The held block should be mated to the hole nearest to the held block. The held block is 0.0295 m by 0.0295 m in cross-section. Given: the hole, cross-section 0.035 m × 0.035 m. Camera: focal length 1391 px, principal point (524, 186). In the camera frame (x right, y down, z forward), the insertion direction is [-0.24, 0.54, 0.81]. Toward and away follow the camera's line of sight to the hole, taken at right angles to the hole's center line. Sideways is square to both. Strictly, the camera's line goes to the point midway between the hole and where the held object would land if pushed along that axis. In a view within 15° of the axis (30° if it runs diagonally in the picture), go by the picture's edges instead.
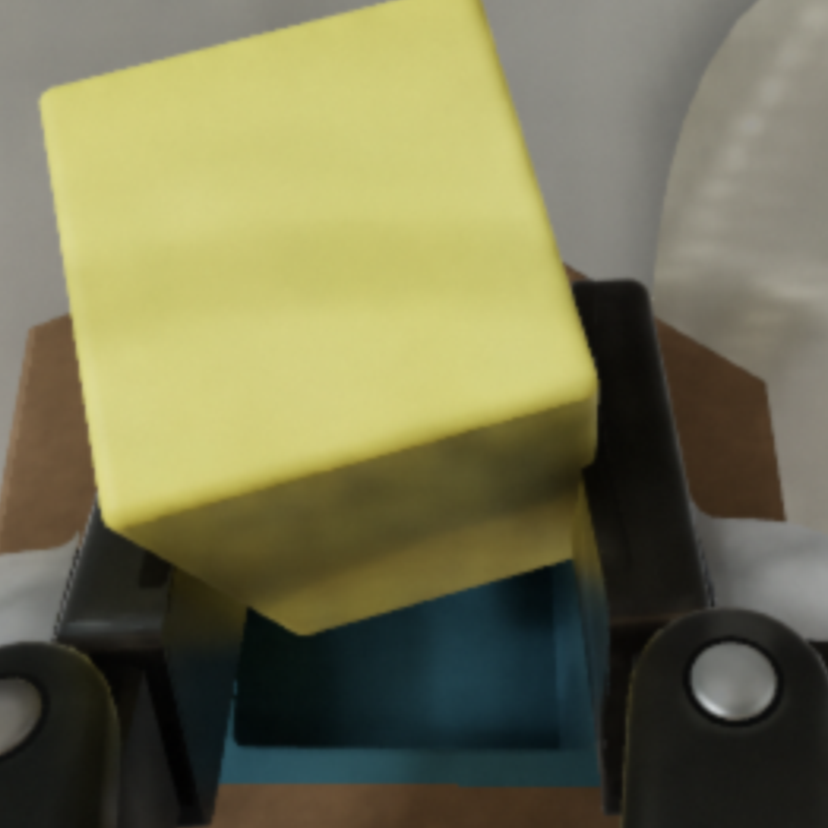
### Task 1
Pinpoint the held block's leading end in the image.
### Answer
(411, 450)
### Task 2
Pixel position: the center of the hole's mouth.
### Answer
(419, 567)
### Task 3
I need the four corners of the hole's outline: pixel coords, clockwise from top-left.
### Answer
(256, 397), (574, 418), (596, 750), (231, 747)
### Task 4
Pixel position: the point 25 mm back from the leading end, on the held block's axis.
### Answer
(378, 383)
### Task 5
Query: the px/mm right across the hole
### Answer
9.8
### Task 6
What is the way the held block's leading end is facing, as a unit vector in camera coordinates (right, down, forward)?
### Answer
[0.04, 0.40, 0.92]
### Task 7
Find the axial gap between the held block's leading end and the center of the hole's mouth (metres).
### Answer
0.007 m
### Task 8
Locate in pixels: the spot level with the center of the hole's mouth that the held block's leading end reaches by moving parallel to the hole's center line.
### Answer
(399, 477)
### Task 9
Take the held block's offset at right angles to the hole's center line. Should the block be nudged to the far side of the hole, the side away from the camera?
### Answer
No
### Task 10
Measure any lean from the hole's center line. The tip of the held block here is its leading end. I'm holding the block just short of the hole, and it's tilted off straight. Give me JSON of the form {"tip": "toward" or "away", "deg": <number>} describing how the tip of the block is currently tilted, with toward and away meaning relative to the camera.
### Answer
{"tip": "away", "deg": 16}
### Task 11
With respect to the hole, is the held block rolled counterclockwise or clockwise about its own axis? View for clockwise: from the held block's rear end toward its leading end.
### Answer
counterclockwise
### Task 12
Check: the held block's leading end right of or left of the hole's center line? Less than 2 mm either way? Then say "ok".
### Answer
left
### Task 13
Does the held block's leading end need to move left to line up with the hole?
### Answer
no
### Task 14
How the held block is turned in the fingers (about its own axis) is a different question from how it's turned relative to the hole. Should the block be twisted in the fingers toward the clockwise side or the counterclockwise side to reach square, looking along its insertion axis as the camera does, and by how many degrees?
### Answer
the clockwise side, 13 degrees
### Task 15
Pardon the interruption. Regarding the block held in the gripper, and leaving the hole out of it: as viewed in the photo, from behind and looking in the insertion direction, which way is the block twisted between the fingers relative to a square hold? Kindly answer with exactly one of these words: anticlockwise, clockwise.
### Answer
anticlockwise
